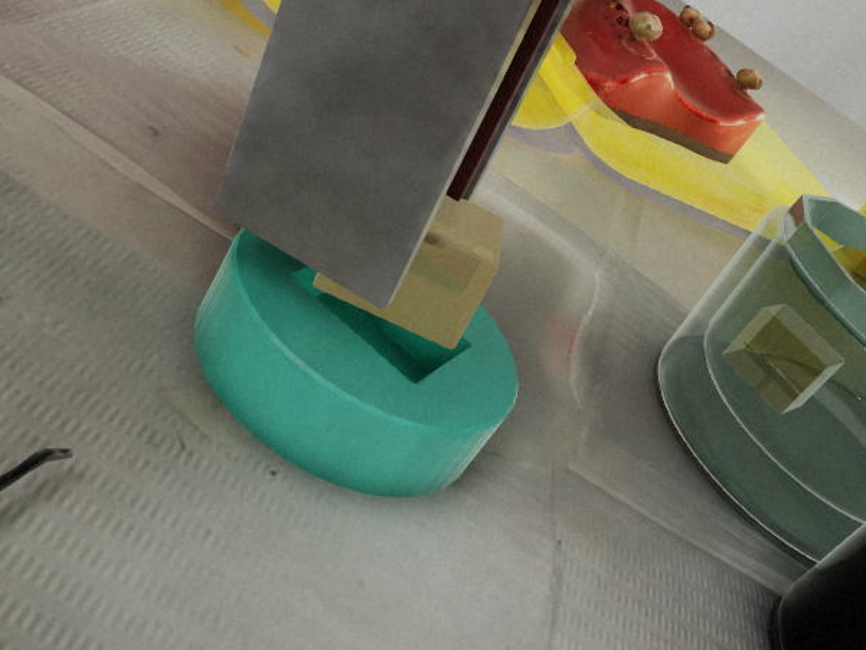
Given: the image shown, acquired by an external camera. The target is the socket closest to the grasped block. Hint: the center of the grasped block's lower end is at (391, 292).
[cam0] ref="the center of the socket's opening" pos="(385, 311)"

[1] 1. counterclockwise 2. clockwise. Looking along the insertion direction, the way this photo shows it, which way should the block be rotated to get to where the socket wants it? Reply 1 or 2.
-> 2
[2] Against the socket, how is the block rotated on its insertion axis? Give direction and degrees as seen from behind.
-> Anticlockwise 23°
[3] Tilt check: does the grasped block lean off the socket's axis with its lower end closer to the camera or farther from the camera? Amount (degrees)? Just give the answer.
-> Closer, 1°
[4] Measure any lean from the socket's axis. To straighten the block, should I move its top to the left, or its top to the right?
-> Top to the right
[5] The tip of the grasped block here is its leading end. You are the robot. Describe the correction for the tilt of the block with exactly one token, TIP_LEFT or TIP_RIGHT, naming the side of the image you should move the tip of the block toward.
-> TIP_LEFT
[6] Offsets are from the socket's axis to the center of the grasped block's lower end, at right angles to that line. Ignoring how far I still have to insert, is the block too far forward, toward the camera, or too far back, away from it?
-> It's too far forward.
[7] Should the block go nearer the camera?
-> No
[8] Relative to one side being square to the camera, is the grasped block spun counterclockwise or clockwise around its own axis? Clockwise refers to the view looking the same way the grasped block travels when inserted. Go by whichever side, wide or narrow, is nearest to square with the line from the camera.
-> Counterclockwise
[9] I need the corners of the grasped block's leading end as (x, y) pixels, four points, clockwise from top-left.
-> (333, 237), (462, 297), (453, 352), (311, 287)
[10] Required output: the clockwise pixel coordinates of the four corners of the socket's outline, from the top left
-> (288, 274), (359, 246), (472, 345), (414, 384)
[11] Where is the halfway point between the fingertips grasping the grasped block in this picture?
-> (343, 221)
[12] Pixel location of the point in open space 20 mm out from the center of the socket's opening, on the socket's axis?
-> (456, 200)
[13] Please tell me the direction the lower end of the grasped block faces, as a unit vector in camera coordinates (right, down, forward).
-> [-0.44, 0.73, 0.52]
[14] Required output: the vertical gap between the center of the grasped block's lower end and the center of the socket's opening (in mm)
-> 3.6 mm
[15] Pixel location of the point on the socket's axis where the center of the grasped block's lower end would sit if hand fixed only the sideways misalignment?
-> (397, 292)
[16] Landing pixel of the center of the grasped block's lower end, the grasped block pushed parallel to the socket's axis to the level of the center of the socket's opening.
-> (379, 311)
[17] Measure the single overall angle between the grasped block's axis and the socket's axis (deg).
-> 6°
